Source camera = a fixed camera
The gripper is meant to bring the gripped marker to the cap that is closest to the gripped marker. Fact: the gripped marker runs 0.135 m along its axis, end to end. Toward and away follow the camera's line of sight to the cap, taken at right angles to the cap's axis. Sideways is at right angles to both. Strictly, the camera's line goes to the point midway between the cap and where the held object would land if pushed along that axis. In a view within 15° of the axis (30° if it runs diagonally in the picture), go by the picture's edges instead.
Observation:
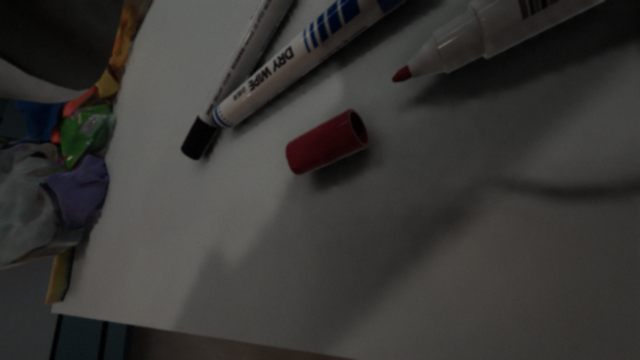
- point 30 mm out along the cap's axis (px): (453, 82)
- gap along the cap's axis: 1.5 cm
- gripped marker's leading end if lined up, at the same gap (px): (401, 107)
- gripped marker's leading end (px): (392, 80)
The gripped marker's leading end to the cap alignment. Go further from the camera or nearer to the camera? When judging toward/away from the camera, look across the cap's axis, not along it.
nearer
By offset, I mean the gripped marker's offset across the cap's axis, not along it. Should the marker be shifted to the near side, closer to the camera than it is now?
Yes
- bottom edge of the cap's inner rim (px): (366, 143)
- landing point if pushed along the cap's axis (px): (352, 103)
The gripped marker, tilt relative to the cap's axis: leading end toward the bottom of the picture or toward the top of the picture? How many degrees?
0°
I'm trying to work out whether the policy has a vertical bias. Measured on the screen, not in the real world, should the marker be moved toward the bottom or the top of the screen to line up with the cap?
Bottom
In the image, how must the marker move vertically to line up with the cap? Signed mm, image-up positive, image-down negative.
-9 mm
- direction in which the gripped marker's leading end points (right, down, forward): [-0.76, 0.27, 0.58]
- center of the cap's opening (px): (359, 127)
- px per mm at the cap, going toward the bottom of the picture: 2.8
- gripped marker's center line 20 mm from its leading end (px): (462, 41)
